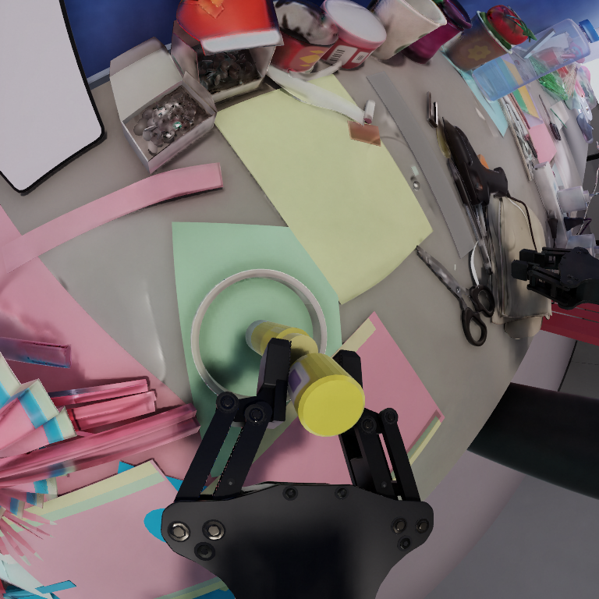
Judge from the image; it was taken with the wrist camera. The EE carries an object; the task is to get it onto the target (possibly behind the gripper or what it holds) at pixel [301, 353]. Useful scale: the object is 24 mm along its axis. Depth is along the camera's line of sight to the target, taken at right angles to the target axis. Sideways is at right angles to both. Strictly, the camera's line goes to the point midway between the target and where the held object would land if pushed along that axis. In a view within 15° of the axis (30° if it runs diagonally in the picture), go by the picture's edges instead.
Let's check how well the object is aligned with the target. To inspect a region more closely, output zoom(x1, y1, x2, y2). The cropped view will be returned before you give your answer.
zoom(230, 290, 370, 430)
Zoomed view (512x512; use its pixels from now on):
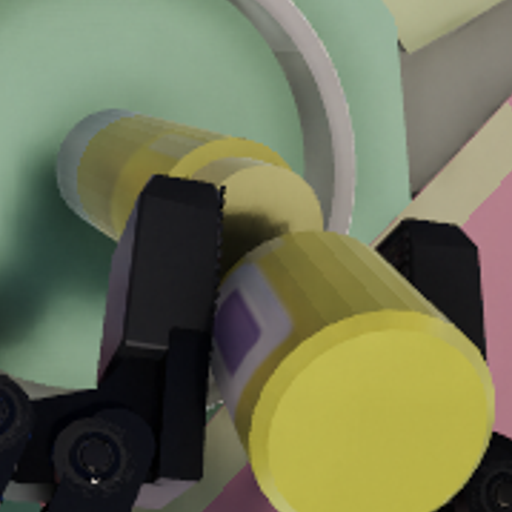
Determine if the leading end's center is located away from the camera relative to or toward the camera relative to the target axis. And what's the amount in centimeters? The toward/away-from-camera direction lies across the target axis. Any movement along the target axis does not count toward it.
toward, 0.14 cm
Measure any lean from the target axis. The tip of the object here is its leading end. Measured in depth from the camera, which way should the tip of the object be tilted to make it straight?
Toward the camera
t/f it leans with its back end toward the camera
true
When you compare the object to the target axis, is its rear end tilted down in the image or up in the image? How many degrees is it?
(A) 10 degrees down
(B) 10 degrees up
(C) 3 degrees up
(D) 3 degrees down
A
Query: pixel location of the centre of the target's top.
[262, 232]
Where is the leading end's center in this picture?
[307, 329]
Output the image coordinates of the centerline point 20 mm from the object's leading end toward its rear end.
[366, 414]
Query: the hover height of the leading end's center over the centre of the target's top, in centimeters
2.22 cm
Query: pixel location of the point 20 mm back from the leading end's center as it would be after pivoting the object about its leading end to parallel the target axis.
[411, 387]
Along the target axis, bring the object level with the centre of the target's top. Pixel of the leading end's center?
[224, 282]
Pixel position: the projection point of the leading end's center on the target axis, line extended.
[350, 270]
